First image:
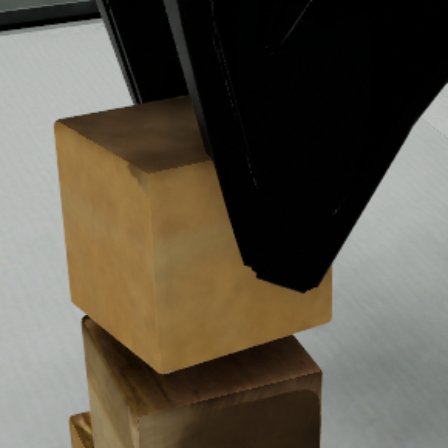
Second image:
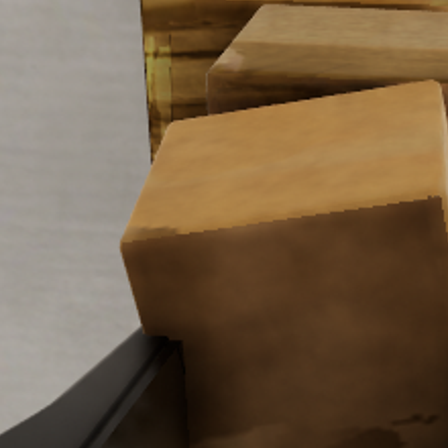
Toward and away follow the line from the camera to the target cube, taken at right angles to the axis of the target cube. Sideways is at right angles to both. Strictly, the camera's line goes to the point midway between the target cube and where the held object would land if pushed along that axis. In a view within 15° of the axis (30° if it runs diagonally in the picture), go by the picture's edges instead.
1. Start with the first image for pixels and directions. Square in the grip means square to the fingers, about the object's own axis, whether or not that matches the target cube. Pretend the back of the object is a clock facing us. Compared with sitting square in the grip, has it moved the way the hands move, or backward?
It has moved backward, 9°.
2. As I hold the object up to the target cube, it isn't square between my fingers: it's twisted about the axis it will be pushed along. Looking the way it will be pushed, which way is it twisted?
Counterclockwise
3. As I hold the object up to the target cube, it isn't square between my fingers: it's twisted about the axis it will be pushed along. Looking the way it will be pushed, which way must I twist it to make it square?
Clockwise
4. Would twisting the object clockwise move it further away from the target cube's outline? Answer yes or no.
No
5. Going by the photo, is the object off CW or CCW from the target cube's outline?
It's off 10° CCW.
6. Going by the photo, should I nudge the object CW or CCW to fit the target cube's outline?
Nudge it 10° CW.
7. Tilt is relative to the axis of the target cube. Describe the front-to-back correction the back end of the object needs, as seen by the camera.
Leaning toward the camera
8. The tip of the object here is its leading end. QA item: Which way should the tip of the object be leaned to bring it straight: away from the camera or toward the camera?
The tip should be leaned 7° away from the camera.
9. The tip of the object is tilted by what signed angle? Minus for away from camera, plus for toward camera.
+7°
